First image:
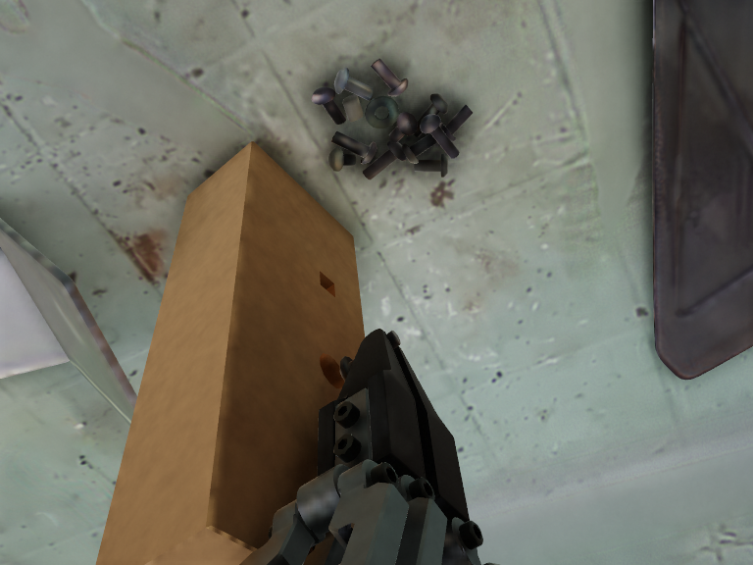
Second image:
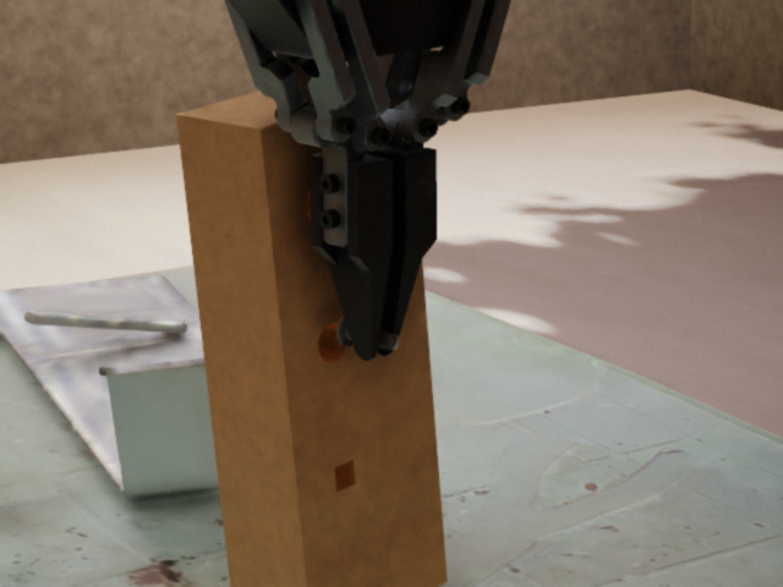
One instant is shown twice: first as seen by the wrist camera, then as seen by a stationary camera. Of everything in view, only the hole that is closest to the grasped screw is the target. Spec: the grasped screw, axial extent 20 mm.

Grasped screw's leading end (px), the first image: (345, 374)
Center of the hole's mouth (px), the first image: (332, 371)
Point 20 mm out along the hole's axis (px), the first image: (384, 337)
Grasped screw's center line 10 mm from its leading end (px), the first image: (372, 357)
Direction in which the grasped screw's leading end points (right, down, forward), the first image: [-0.78, 0.53, 0.33]
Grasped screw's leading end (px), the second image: (343, 329)
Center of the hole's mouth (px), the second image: (332, 342)
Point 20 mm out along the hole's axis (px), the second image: (380, 355)
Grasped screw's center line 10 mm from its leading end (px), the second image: (367, 335)
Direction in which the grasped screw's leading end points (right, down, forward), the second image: [-0.70, -0.17, 0.69]
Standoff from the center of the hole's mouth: 5.1 mm
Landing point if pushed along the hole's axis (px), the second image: (331, 326)
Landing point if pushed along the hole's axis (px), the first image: (332, 383)

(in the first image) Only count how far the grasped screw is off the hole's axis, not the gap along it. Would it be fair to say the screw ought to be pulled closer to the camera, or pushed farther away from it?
pushed

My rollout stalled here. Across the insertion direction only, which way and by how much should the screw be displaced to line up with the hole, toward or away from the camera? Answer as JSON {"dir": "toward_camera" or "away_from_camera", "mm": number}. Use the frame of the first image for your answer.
{"dir": "away_from_camera", "mm": 4.2}

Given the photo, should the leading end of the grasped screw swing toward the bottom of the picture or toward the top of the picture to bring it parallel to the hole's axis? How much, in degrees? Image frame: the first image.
0 deg

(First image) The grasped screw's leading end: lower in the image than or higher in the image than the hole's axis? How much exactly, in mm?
3.1 mm lower

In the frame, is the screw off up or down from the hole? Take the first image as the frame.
down
